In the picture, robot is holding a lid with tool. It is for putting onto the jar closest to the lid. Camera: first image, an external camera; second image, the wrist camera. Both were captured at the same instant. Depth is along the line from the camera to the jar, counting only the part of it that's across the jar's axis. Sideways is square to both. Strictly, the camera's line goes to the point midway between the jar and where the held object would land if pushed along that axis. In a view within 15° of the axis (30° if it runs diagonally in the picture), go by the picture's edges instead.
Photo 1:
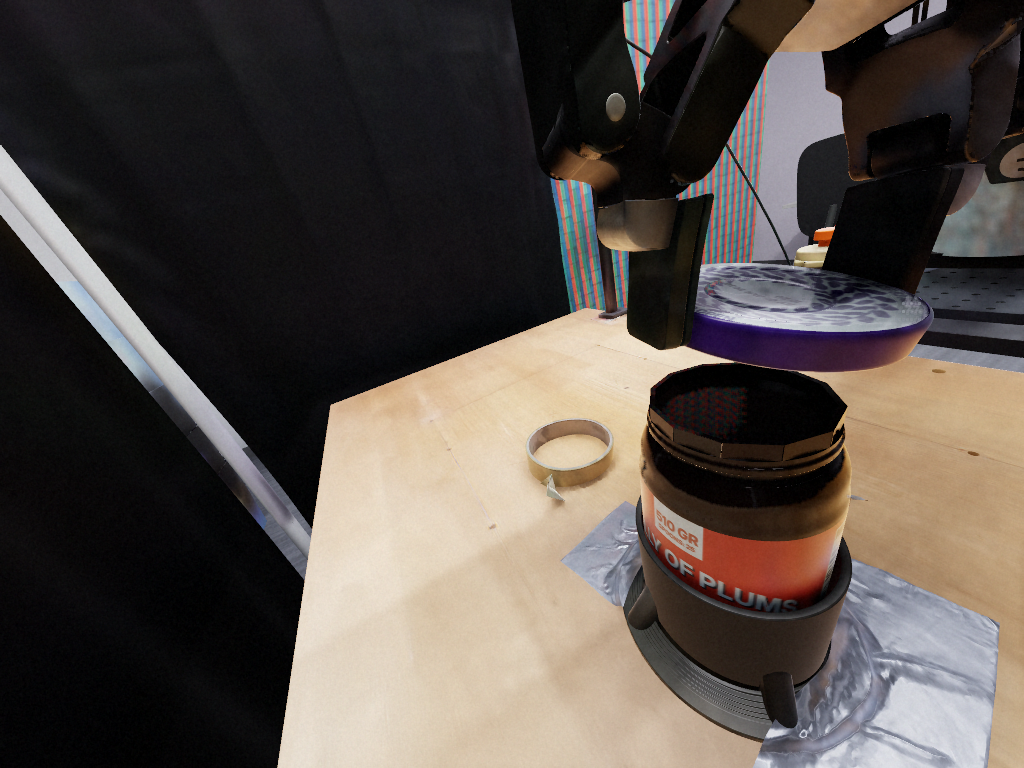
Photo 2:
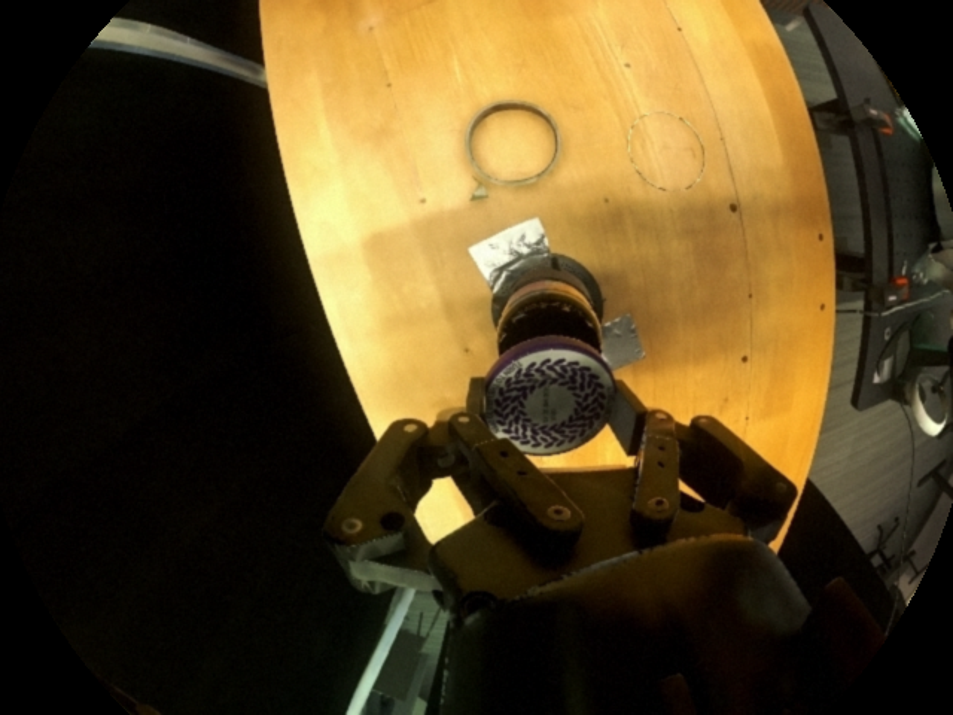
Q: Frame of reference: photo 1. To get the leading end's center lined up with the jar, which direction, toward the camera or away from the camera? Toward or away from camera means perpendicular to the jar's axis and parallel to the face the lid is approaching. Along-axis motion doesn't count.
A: Away

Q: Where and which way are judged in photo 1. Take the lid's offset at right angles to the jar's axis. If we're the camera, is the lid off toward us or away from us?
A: toward us

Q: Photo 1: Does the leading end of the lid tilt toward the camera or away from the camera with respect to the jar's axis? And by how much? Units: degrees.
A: 0 deg

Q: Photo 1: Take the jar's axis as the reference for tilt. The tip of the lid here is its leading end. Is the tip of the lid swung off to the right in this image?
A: No.

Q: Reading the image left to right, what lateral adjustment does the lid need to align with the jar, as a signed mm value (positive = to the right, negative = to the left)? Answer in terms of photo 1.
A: -4 mm

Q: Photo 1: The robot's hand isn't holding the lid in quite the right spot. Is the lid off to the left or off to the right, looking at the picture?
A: It's off to the right.
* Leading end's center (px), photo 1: [755, 320]
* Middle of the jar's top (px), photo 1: [734, 395]
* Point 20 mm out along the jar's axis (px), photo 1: [737, 346]
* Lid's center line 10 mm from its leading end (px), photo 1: [766, 288]
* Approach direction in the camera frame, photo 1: [0.23, 0.88, 0.42]
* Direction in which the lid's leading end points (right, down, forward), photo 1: [0.06, 0.84, 0.53]
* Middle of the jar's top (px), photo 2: [549, 359]
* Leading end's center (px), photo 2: [547, 395]
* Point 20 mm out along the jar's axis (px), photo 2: [550, 373]
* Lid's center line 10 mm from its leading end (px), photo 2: [550, 407]
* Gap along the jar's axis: 31 mm
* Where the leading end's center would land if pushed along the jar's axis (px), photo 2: [547, 371]
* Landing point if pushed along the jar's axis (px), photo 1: [747, 405]
